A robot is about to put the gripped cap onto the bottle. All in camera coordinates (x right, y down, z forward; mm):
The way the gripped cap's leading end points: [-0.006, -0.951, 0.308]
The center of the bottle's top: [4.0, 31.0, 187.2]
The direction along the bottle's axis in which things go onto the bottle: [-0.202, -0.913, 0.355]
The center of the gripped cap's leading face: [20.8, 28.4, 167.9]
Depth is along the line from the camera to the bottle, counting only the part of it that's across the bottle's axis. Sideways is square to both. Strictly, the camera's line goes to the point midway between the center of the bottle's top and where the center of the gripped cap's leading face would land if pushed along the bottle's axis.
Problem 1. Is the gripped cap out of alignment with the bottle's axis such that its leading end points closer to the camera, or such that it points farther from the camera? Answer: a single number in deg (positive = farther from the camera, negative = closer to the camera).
-2.1

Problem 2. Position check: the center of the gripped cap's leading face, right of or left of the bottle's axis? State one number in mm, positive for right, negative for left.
17.5

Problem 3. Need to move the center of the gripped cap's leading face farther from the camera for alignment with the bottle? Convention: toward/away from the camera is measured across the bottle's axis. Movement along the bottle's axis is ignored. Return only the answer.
Yes

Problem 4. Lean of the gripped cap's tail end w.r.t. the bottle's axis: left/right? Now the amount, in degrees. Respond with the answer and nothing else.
11.6° left
